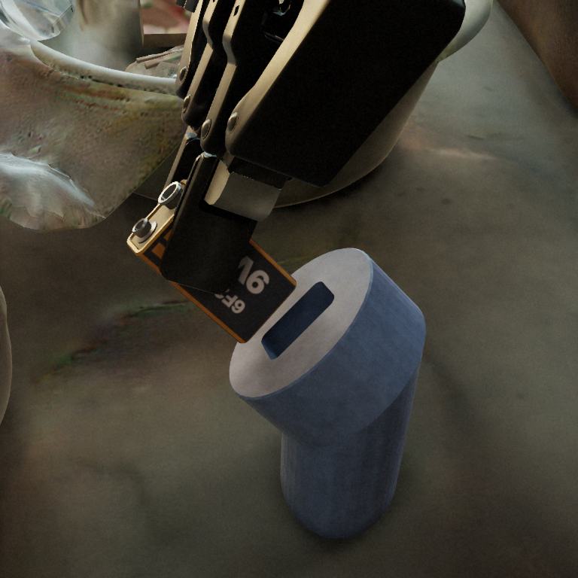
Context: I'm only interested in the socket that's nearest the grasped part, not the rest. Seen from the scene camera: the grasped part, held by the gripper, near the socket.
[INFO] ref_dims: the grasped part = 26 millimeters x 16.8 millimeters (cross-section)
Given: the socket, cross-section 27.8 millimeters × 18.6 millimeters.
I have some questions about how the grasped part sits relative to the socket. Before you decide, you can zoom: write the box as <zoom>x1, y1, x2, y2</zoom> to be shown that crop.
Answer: <zoom>120, 160, 390, 430</zoom>
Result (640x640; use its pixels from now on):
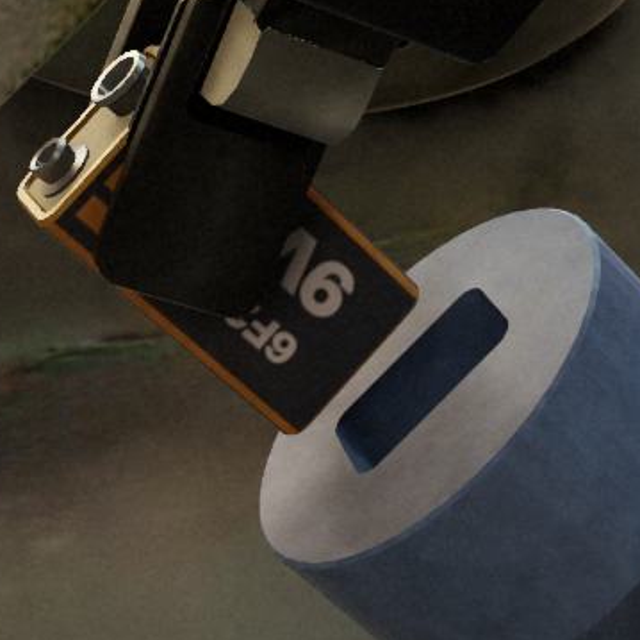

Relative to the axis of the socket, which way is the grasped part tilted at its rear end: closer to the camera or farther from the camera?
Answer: Closer

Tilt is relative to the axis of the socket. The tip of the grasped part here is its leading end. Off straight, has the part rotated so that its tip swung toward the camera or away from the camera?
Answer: Away from the camera

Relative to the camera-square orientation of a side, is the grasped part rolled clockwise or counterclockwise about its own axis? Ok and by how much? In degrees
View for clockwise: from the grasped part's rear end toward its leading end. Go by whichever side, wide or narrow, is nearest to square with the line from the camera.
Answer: 0°

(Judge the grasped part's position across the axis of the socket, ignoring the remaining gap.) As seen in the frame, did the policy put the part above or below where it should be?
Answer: Below

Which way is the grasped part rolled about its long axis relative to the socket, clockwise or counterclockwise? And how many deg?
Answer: Counterclockwise, 7°

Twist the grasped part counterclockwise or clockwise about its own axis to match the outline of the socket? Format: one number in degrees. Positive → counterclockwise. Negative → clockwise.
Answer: -7

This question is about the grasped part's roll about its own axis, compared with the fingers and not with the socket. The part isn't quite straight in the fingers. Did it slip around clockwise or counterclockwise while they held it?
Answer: It slipped around counterclockwise, 8 degrees.

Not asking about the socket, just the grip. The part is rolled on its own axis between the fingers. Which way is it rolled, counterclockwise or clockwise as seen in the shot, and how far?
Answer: Counterclockwise, 8°

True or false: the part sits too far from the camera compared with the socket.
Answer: True

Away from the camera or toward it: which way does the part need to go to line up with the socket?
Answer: toward
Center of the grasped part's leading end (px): (338, 348)
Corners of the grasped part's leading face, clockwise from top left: (379, 257), (429, 294), (294, 445), (251, 399)
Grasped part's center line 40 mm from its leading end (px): (126, 156)
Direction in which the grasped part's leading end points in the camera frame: [0.63, 0.60, 0.50]
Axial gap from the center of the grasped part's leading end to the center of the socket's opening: 9 mm
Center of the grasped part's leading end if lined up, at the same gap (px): (371, 334)
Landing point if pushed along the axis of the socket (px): (385, 391)
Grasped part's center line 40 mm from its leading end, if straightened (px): (119, 148)
